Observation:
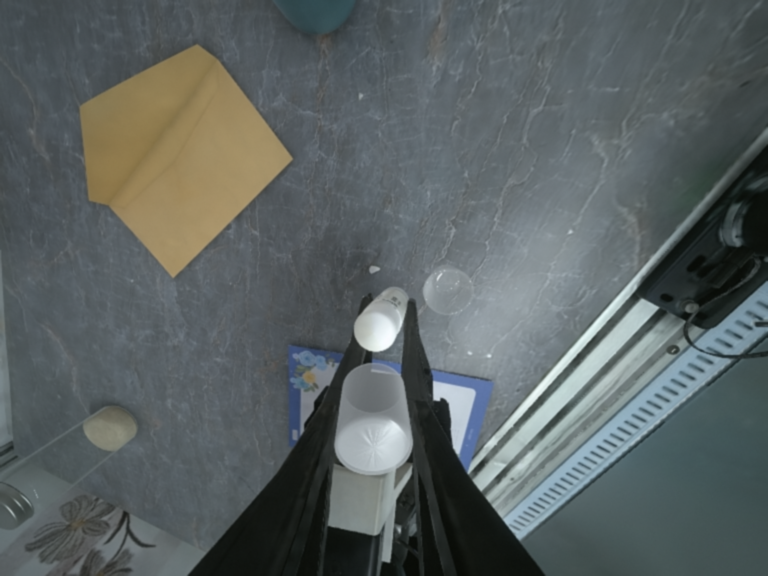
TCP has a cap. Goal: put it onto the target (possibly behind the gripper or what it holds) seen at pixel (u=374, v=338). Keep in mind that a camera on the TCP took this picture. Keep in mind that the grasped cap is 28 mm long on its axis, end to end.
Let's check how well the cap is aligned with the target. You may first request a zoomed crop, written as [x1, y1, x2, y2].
[260, 260, 460, 460]
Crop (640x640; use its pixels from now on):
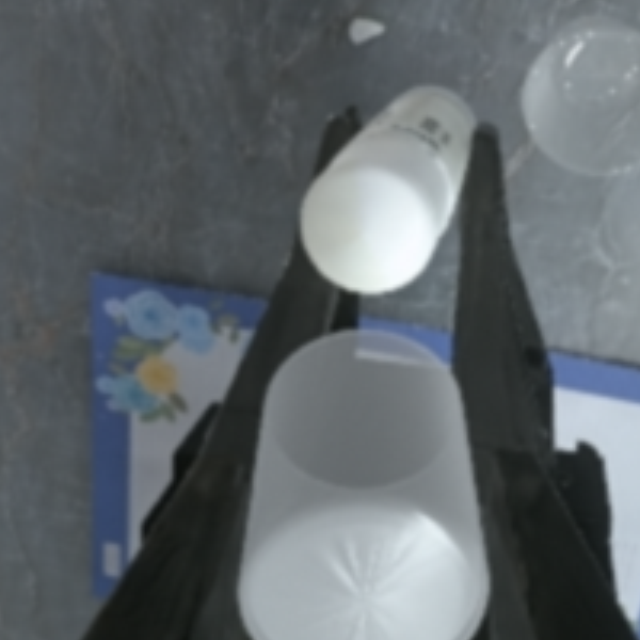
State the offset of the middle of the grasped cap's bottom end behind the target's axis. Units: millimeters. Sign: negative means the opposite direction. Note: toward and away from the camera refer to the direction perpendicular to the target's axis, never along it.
3
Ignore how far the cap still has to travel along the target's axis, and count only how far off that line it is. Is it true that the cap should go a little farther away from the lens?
No
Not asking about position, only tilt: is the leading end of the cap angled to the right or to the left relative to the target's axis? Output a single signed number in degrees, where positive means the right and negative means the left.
-10.9
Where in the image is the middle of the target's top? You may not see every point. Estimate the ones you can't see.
(365, 250)
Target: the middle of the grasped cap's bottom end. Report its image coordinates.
(363, 413)
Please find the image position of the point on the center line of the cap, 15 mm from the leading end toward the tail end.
(363, 502)
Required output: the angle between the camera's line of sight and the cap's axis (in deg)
39.0
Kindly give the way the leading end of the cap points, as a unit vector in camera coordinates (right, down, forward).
[-0.04, -0.32, 0.95]
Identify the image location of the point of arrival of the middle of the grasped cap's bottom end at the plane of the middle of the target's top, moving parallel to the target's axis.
(402, 281)
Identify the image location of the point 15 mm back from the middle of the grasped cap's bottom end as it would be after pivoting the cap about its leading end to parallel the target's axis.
(337, 500)
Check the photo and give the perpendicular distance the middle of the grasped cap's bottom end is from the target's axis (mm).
8
